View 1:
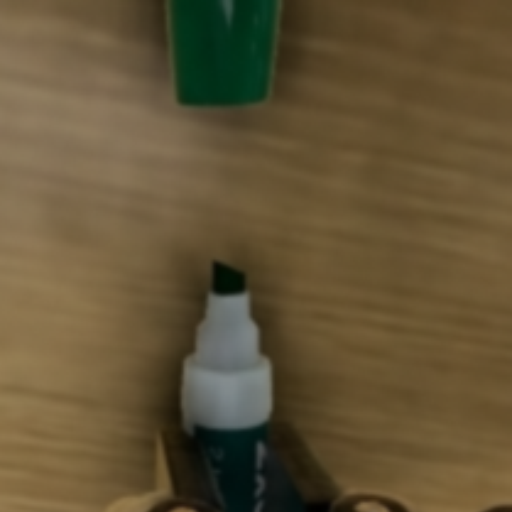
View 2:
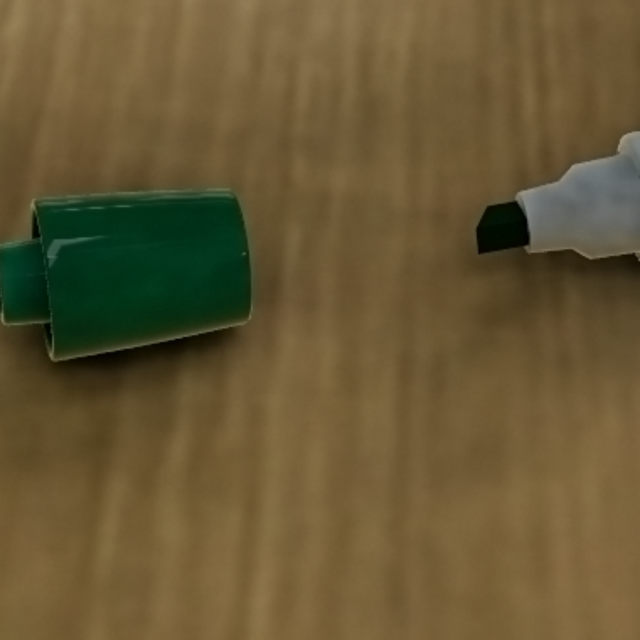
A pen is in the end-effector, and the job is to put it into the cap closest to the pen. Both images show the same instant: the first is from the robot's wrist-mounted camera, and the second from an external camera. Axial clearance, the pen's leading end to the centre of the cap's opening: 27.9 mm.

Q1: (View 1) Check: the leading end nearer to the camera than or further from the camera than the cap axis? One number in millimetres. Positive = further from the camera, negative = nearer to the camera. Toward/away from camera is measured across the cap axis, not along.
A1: 3

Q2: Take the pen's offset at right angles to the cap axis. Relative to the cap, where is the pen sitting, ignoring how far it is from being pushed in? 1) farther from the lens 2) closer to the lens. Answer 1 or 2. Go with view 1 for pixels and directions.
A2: 1

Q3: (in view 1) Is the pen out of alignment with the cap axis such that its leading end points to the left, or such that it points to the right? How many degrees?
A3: 0.3° right

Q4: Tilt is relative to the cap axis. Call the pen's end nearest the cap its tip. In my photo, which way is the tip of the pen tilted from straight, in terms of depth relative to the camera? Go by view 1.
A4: Away from the camera

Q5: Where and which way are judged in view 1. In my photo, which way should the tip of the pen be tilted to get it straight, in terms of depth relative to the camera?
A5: Toward the camera

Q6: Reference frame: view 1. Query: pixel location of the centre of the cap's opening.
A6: x=221, y=101

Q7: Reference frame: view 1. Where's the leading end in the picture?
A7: x=223, y=260

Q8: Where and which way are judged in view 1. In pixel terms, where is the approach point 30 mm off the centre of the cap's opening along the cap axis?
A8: x=219, y=275

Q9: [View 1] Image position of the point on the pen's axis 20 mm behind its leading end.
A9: x=221, y=364

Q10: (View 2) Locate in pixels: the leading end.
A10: x=474, y=235

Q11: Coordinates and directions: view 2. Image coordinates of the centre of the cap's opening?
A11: x=239, y=255

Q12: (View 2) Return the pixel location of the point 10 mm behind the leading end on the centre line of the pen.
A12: x=559, y=220

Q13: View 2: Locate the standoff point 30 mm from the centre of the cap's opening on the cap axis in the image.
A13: x=495, y=224

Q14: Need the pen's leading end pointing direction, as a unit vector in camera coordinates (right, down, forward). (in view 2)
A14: [-0.98, 0.18, 0.03]

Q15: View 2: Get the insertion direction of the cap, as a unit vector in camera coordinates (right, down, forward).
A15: [-0.99, 0.12, -0.05]

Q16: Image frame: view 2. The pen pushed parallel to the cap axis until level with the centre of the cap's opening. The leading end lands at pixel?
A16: x=238, y=264

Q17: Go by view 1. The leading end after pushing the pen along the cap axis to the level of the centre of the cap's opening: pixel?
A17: x=226, y=99

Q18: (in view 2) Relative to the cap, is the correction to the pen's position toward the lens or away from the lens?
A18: Toward the lens

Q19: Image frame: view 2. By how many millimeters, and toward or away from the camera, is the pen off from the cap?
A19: 2 mm away from the camera.
